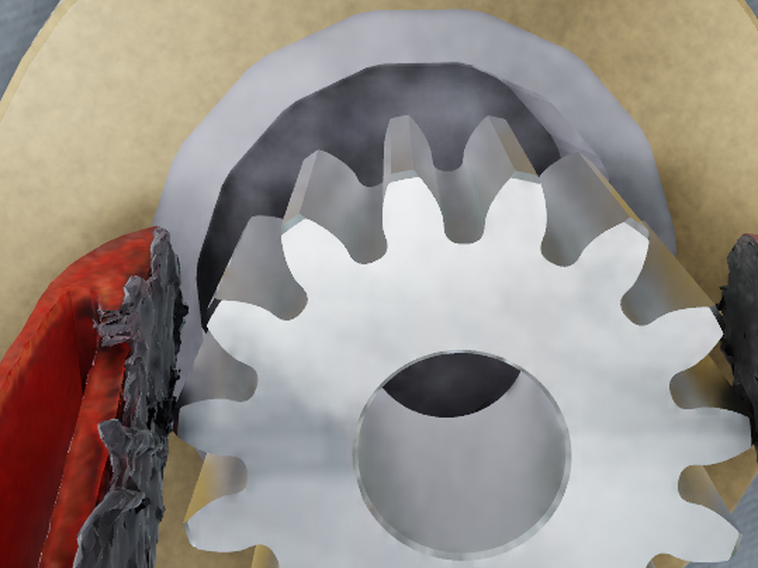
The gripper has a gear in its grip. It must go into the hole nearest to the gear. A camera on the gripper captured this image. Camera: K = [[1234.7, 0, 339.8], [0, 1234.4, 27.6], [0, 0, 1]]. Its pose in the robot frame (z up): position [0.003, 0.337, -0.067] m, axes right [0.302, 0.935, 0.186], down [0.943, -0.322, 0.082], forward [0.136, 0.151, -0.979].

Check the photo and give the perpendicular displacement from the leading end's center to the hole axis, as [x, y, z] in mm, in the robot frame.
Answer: [-4.0, 0.1, 0.0]
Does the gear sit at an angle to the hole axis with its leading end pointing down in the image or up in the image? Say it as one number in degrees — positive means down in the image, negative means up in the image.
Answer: 0
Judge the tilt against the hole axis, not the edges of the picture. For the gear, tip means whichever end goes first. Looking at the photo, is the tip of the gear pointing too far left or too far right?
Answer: It's pointing too far right.
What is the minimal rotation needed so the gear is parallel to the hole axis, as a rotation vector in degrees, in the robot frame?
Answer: [-12, 4, 0]
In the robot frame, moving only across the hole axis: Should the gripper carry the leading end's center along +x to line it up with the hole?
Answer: No
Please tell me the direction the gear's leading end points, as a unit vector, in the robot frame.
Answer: [0.06, 0.22, -0.97]
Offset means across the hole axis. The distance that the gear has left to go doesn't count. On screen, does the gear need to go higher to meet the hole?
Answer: Yes
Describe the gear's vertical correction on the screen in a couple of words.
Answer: Move it up
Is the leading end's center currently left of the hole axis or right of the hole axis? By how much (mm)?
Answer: 1.1 mm right
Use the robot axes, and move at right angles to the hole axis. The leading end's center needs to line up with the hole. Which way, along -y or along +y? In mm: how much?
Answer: 0.1 mm +y
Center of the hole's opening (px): (419, 280)
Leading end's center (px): (445, 337)
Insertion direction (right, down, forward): [-0.19, -0.08, 0.98]
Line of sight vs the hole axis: 22°
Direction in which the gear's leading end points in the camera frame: [0.04, -0.09, 1.00]
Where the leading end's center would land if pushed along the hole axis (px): (430, 318)
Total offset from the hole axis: 4.0 mm
